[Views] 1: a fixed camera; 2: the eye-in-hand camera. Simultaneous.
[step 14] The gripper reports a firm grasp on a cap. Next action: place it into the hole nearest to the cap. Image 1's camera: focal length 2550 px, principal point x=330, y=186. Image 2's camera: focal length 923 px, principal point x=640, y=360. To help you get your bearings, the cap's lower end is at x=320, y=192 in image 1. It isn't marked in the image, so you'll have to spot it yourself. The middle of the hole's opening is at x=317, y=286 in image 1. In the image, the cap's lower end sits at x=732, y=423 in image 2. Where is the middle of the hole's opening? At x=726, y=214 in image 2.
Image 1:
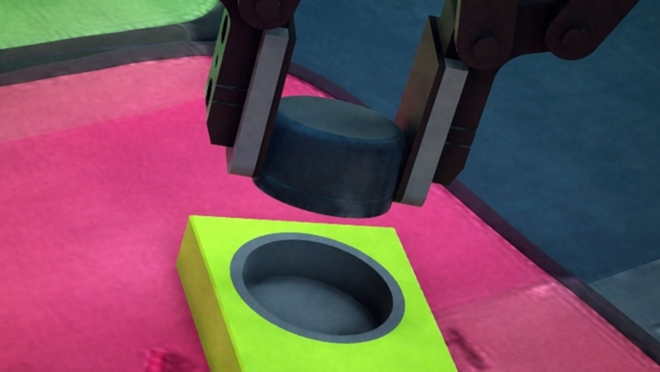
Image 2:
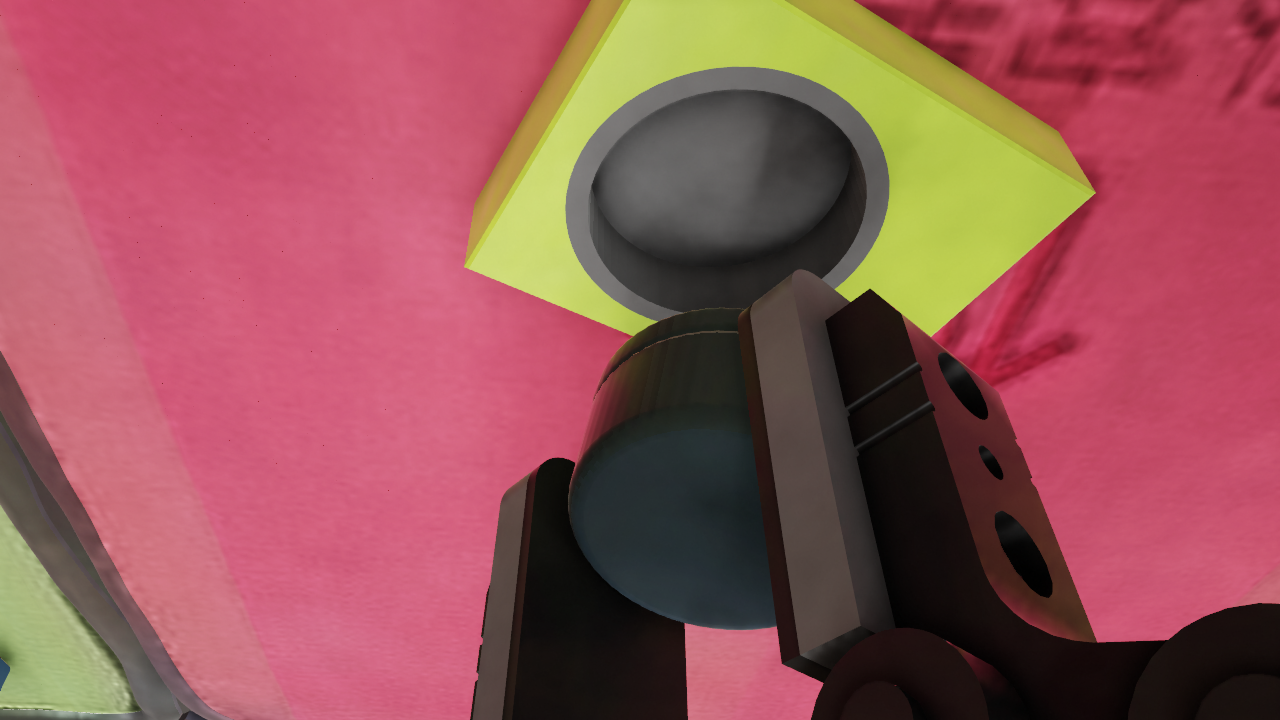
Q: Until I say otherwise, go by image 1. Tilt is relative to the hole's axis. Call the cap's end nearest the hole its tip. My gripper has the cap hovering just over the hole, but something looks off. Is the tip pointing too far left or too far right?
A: Too far right.

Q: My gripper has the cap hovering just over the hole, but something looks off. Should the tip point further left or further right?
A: Further left.

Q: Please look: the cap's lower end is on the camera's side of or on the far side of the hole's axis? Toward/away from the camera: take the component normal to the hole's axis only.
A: Camera's side

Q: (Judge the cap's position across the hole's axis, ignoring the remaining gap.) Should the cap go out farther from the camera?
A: Yes

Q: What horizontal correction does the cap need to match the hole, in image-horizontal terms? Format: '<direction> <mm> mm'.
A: right 5.6 mm

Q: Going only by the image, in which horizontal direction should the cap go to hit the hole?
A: Rightward

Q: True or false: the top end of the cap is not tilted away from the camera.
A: False

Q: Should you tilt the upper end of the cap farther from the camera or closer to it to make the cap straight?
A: closer

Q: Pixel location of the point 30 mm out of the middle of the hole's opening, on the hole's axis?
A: x=351, y=179

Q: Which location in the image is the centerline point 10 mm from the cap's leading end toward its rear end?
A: x=330, y=149

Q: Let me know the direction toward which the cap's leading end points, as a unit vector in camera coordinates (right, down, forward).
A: [-0.22, 0.93, 0.30]

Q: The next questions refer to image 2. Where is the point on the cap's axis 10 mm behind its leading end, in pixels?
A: x=723, y=483

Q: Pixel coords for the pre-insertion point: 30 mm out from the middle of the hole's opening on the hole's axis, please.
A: x=751, y=388

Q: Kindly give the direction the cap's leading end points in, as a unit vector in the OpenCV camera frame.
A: [0.17, -0.58, 0.79]

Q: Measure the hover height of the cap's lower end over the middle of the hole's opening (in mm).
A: 28.1

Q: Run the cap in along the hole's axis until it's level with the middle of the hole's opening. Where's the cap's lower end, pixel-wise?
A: x=713, y=263

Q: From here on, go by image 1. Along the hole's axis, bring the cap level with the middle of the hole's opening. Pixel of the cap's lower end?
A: x=289, y=293

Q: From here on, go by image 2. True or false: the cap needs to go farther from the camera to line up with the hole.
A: False
